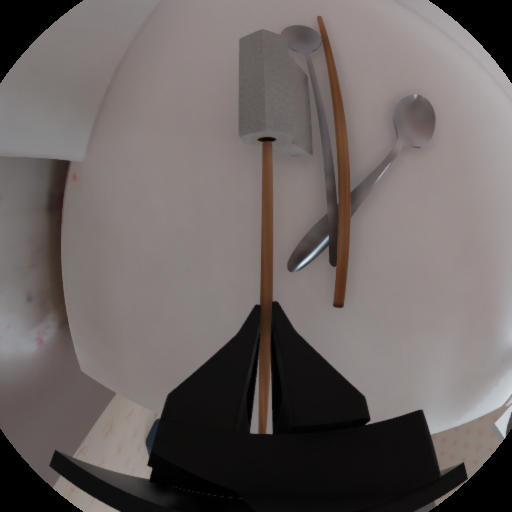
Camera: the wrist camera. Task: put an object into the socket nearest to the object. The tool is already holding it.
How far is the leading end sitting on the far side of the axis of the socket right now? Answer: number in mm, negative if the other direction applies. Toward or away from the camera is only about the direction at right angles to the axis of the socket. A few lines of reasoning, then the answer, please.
Leading end at (267, 142), socket at (266, 139)
Gap along the axis ≈ 1.7 mm
Pushed straight in, it lands at (267, 138)
Its miss has a component of 0.9 px towards the camera
Scale that way ≈ 0.59 px/mm
Offset = 0.9 / 0.59 = 1.5 mm
Answer: -1.5
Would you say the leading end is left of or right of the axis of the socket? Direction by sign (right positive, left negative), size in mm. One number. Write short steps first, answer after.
Leading end at (267, 142), socket at (266, 139)
Gap along the axis ≈ 1.7 mm
Pushed straight in, it lands at (267, 138)
Its miss has a component of 0.5 px right
Scale that way ≈ 2.14 px/mm
Offset = 0.5 / 2.14 = 0.2 mm
Answer: 0.2
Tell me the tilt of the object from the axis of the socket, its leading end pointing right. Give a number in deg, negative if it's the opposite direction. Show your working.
Leading end at (267, 142)
50 mm back along its center line: (267, 246)
If it were straight, that would be at (268, 246)
The difference has a component of 1.3 px left
At about 2.08 px/mm, that's 1.3 / 2.08 = 0.6 mm
Its tail end leans asin(0.6 / 50) = 1° that way, so its leading end points right
Answer: 1
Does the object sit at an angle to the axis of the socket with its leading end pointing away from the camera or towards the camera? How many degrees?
Towards, 2°
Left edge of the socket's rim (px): (257, 139)
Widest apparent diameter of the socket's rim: 18 px
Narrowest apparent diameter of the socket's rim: 5 px
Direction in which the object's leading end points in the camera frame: [0.00, -0.96, -0.29]
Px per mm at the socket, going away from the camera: 0.6
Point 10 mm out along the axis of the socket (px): (267, 159)
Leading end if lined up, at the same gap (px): (266, 142)
